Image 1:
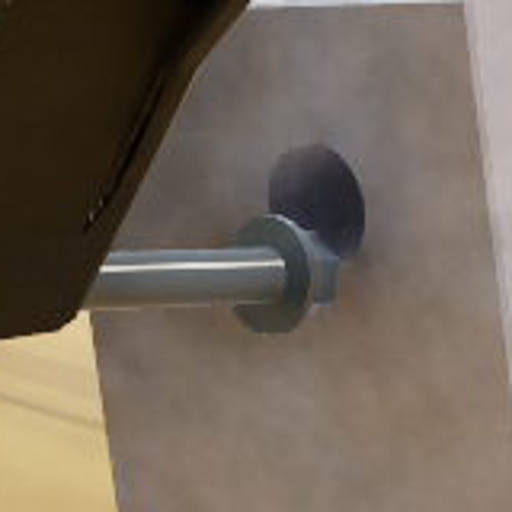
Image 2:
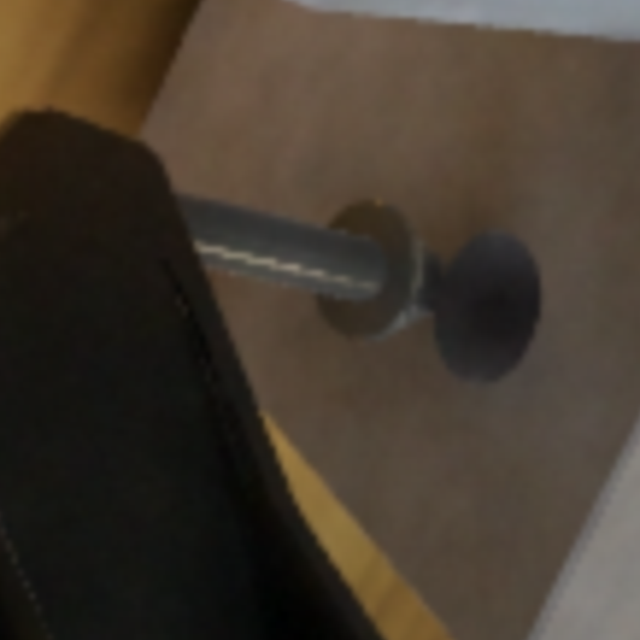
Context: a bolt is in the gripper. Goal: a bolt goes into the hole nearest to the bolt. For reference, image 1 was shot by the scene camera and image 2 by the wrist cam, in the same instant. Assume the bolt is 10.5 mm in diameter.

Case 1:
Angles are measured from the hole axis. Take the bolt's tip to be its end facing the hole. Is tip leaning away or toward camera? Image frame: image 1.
away
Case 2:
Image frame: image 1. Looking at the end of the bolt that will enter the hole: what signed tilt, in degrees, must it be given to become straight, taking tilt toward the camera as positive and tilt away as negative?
2°
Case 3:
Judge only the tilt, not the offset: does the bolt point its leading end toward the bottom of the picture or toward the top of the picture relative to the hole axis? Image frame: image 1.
down
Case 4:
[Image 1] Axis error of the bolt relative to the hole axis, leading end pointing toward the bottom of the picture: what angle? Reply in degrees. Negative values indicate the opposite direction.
11
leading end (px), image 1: (314, 273)
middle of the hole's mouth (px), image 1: (315, 205)
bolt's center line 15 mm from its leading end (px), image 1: (192, 278)
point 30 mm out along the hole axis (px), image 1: (71, 278)
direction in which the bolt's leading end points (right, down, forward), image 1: [0.67, -0.02, 0.74]
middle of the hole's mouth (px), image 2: (486, 306)
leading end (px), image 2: (412, 281)
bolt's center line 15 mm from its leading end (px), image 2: (282, 250)
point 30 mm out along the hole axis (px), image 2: (171, 205)
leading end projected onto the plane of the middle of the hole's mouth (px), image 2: (439, 290)
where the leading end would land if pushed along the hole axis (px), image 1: (336, 266)
